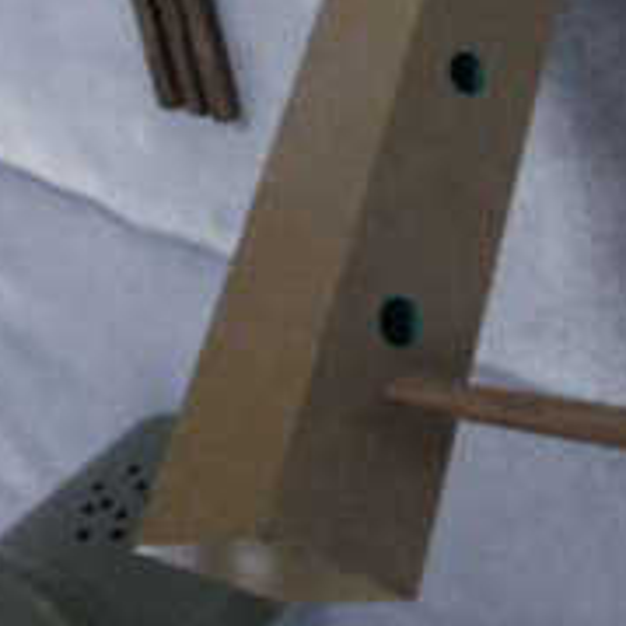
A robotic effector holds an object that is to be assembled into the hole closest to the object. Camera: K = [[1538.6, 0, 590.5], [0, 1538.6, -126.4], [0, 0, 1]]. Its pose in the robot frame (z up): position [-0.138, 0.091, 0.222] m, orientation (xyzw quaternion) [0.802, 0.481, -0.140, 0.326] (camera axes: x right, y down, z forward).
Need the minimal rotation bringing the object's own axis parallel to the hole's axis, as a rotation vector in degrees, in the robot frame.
[-1, 0, 14]
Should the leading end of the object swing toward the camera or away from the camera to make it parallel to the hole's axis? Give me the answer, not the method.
Away
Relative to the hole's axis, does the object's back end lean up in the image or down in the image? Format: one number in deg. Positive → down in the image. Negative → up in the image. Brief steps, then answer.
Leading end at (395, 390)
30 mm back along its center line: (562, 417)
If it were straight, that would be at (541, 365)
The difference has a component of 56.9 px down in the image
At about 8.53 px/mm, that's 56.9 / 8.53 = 6.7 mm
Its back end leans asin(6.7 / 30) = 13° that way, so its leading end points up in the image
Answer: 13
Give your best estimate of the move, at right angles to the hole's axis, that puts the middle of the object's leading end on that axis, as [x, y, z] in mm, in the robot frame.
[-5.3, 0.0, -8.8]
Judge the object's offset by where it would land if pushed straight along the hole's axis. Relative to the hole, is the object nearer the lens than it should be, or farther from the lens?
Nearer
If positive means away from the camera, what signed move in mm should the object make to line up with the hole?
+5.3 mm
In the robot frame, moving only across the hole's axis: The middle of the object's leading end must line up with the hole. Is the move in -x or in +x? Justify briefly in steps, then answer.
Move down in the image ≈ -8.9 mm, along [0.88, 0.00, 0.47]
Move away from the camera ≈ 5.3 mm, along [0.47, 0.00, -0.88]
x: -8.9 × 0.88 + 5.3 × 0.47 = -5.3 mm
Answer: -x
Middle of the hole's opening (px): (399, 321)
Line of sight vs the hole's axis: 37°
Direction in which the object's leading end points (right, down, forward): [-0.77, 0.10, 0.63]
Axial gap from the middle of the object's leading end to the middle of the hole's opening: 3.9 mm
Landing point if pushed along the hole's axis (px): (378, 393)
